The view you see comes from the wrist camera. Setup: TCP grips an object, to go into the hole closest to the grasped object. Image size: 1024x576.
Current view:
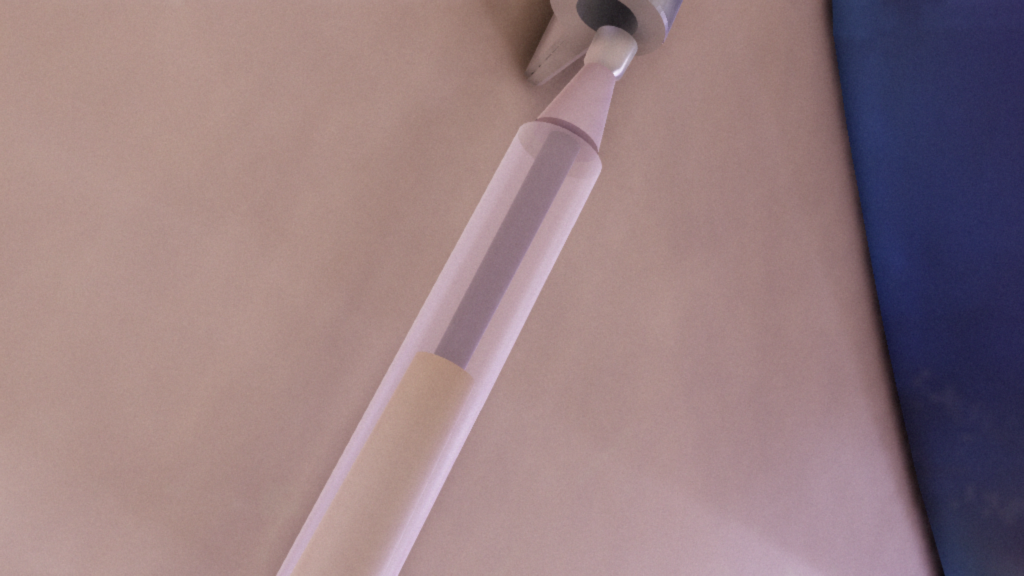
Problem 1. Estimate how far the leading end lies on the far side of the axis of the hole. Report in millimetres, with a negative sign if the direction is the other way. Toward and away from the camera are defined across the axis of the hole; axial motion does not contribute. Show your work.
Leading end at (616, 41), hole at (606, 16)
Gap along the axis ≈ 1.1 mm
Pushed straight in, it lands at (620, 33)
Its miss has a component of 10.1 px further from the camera
Scale that way ≈ 4.91 px/mm
Offset = 10.1 / 4.91 = 2.1 mm
=> 2.1

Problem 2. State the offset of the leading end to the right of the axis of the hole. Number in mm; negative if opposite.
2.2

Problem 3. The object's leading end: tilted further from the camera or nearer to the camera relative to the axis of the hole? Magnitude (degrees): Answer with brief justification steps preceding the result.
If it were straight, the object would be seen about 57° from end-on
It's seen about 56° from end-on
Its tail end leans 57 - 56 = 1° nearer to the camera, so its leading end points further from the camera
=> 1 deg further

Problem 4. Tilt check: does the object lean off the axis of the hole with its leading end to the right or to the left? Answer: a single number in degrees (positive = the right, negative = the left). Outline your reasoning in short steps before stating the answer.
Leading end at (616, 41)
50 mm back along its center line: (419, 419)
If it were straight, that would be at (437, 430)
The difference has a component of 21.2 px to the left
At about 9.95 px/mm, that's 21.2 / 9.95 = 2.1 mm
Its tail end leans asin(2.1 / 50) = 2° that way, so its leading end points to the right
=> 2
